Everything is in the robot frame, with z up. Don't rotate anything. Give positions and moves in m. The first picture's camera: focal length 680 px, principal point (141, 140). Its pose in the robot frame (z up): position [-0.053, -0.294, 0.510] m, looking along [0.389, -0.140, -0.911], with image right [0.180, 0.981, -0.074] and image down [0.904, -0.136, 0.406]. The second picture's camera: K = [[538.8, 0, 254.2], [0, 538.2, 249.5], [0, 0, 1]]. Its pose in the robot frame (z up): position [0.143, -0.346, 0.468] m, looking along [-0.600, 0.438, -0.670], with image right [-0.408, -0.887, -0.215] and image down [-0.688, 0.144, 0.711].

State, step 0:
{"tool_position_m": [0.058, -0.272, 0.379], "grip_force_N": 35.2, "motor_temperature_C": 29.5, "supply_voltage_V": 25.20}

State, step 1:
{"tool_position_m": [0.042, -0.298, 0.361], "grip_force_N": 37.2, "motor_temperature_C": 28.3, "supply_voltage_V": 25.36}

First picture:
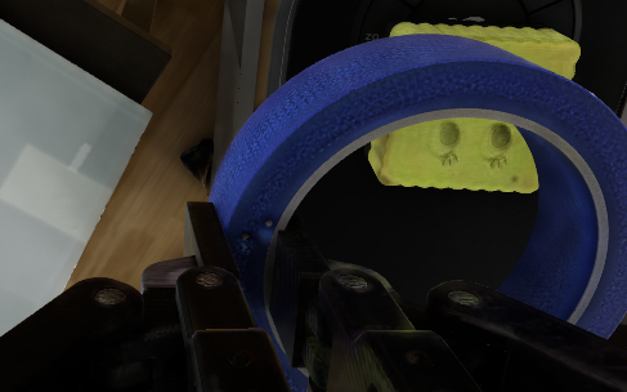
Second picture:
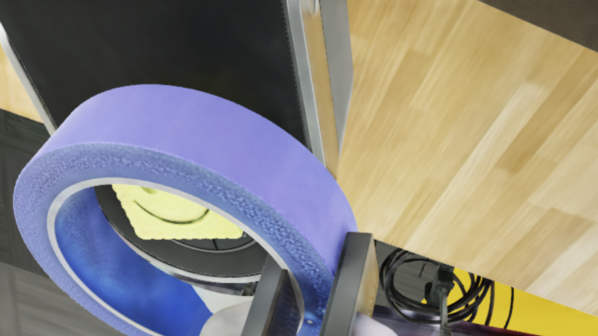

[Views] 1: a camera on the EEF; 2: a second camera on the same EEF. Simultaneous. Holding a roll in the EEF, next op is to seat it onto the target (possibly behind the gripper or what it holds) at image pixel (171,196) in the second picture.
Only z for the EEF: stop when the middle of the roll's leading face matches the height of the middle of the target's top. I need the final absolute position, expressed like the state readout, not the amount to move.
[0.042, -0.298, 0.325]
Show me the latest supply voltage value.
25.36 V
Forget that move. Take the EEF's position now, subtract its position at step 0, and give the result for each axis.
[-0.016, -0.026, -0.018]
